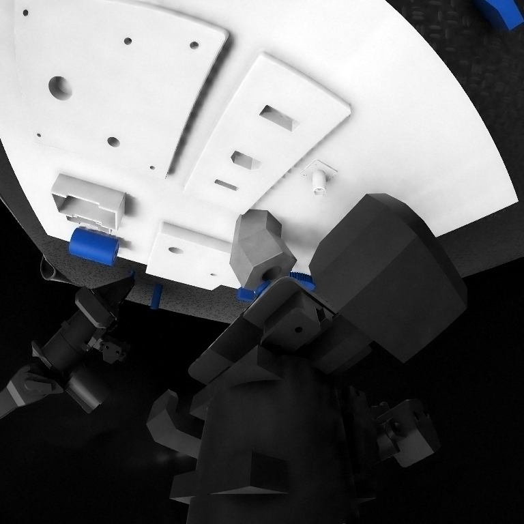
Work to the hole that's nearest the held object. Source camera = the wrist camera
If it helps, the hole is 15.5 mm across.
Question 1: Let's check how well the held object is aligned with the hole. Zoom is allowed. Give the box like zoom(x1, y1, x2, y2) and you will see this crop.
zoom(210, 230, 310, 330)
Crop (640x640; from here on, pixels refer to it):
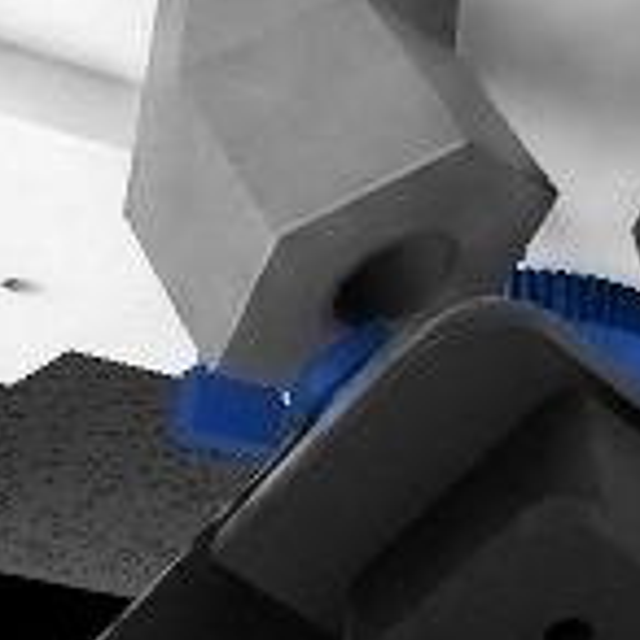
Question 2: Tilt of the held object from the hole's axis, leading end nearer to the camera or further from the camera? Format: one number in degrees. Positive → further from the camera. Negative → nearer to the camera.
-15
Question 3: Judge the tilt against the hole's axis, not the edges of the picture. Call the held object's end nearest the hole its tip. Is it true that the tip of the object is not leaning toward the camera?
No
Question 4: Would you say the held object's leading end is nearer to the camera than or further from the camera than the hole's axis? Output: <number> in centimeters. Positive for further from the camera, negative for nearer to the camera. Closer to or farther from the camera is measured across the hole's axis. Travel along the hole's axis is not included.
-0.5
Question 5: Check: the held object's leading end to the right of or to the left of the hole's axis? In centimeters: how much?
left, 1.0 cm
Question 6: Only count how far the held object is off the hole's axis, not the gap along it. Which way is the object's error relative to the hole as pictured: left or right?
Left
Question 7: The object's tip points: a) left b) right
a
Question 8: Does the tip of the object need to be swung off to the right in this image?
Yes.
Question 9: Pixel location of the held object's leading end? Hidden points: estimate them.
[336, 358]
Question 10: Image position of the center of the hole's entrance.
[390, 283]
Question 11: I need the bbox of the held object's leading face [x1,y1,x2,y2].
[285, 316, 386, 400]
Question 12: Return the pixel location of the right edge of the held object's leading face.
[386, 317]
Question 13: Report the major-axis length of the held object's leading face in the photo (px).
128 px
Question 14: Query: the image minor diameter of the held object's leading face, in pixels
27 px
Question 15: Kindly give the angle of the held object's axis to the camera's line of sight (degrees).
78 degrees
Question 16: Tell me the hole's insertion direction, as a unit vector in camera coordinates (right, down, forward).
[-0.46, -0.71, 0.53]
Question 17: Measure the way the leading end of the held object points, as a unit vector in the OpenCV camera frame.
[-0.62, -0.73, 0.28]
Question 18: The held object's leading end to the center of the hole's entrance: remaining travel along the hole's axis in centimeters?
0.7 cm
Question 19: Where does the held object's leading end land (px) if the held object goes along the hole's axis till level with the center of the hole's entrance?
[308, 312]
